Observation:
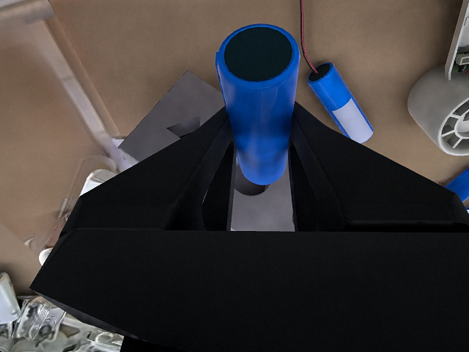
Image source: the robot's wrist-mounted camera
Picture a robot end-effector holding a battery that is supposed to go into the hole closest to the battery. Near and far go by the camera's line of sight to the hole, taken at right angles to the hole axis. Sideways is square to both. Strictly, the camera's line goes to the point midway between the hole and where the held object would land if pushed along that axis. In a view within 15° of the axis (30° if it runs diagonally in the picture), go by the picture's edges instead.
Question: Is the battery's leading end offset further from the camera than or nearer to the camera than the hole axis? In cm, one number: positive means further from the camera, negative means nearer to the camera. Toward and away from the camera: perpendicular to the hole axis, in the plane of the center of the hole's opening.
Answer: -0.37
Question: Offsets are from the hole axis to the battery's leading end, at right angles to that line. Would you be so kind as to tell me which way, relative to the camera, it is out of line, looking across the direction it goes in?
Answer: Toward the camera
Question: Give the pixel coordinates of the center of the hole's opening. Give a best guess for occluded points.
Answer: (250, 174)
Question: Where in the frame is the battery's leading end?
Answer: (262, 164)
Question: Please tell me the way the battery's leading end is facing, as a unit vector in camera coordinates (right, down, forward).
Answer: [0.11, 0.36, 0.93]
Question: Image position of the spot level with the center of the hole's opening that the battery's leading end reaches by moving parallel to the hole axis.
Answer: (251, 181)
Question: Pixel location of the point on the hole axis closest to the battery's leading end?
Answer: (260, 155)
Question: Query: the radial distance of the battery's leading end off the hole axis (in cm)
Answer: 0.49 cm
